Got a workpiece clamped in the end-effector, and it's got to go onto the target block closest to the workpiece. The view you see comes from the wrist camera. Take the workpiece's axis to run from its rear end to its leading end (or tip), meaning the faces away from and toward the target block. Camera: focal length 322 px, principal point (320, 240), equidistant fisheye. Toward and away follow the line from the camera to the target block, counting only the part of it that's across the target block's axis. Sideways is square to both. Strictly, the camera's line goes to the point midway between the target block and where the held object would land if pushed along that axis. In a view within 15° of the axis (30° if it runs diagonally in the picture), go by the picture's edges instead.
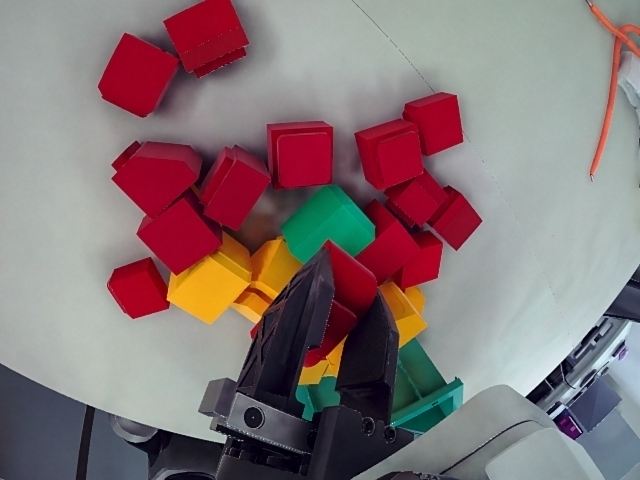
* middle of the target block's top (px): (335, 244)
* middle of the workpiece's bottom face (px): (311, 303)
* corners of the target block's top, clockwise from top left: (290, 252), (344, 202), (376, 237), (326, 281)
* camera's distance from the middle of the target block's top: 17.6 cm
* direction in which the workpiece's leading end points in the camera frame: [-0.22, -0.31, 0.93]
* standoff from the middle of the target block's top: 22 mm
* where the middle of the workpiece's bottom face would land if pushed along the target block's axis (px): (301, 277)

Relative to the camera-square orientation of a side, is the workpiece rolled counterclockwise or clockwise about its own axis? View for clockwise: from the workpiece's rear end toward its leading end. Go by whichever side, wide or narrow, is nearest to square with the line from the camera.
counterclockwise

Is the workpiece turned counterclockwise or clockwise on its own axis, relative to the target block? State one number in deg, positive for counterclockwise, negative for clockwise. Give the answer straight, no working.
6

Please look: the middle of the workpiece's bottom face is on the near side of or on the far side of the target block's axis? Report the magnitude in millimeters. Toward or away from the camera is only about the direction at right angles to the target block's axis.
far side, 10 mm

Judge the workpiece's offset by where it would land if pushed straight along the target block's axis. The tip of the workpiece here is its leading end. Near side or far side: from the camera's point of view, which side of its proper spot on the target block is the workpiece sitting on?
Far side

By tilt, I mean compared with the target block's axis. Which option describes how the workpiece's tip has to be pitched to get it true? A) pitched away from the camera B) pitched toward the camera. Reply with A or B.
B

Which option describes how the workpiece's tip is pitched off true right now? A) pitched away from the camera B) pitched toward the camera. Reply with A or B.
A
